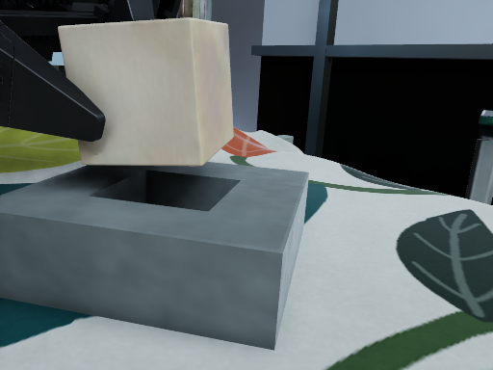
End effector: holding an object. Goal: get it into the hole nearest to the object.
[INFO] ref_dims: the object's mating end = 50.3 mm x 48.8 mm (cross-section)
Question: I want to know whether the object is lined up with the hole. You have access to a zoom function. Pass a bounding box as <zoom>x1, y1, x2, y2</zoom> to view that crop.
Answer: <zoom>60, 0, 330, 270</zoom>
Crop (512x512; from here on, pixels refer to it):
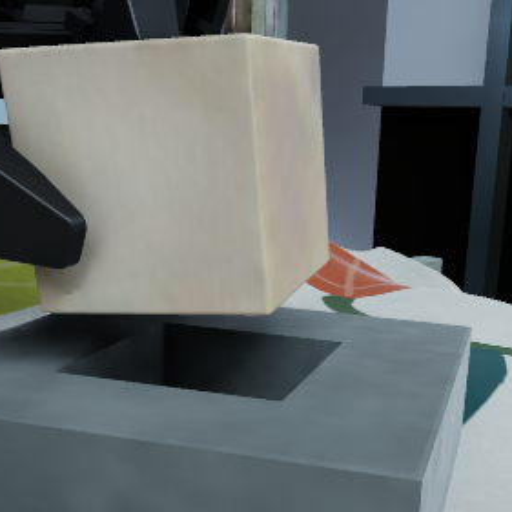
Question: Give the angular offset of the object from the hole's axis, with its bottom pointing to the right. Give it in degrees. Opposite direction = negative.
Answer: 6
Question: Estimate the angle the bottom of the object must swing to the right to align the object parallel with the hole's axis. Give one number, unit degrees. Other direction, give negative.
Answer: -6
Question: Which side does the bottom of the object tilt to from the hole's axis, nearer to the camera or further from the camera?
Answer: Further
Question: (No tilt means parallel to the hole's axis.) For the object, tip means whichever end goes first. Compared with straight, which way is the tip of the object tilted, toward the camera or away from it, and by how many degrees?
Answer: Away from the camera, 2°
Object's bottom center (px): (199, 285)
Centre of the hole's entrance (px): (213, 355)
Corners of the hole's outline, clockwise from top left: (54, 372), (160, 321), (342, 342), (285, 402)
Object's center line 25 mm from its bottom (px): (187, 173)
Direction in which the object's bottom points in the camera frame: [0.05, 0.95, 0.32]
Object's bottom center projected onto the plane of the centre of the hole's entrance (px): (199, 356)
